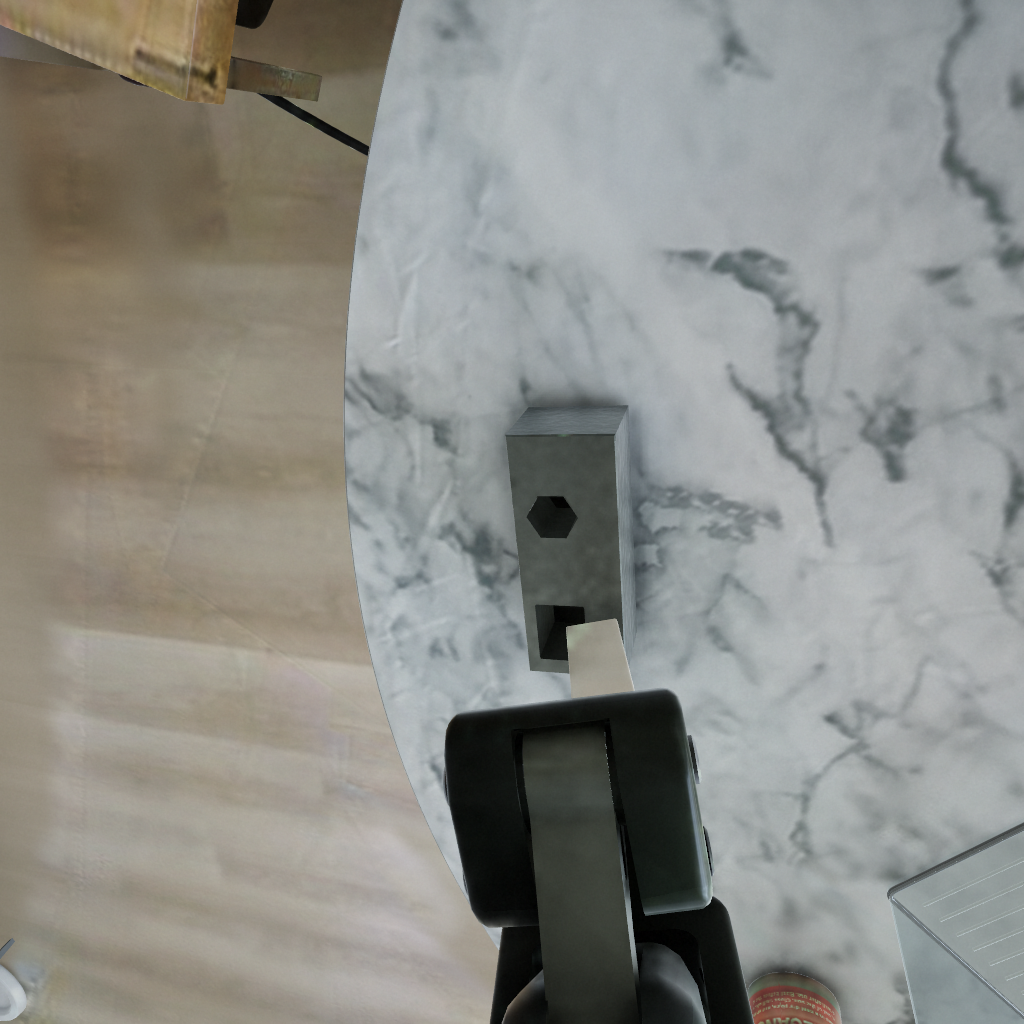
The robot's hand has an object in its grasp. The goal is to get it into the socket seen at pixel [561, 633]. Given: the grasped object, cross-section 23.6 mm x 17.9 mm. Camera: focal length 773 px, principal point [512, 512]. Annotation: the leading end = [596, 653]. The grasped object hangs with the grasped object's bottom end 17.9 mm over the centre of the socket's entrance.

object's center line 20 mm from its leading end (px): [600, 676]
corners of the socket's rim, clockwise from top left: [534, 604], [584, 606], [587, 662], [540, 658]
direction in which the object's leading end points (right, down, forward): [0.04, -0.21, 0.98]
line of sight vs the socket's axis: 35°
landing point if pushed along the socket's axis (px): [604, 625]
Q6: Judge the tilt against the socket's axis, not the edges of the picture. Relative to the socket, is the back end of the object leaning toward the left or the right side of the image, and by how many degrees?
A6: Toward the right side, 9 degrees
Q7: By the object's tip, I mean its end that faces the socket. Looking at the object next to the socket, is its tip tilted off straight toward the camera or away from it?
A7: Its tip is tilted off away from the camera.
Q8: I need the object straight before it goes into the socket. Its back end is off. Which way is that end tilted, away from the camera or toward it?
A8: Toward the camera.
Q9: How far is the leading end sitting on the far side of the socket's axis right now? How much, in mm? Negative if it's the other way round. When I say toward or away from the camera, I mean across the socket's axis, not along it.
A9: -9.6
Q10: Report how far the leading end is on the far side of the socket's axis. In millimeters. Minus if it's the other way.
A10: -9.6
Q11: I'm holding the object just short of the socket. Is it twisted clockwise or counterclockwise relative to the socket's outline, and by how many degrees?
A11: Counterclockwise, 7 degrees.
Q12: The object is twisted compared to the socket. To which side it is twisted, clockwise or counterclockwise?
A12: Counterclockwise
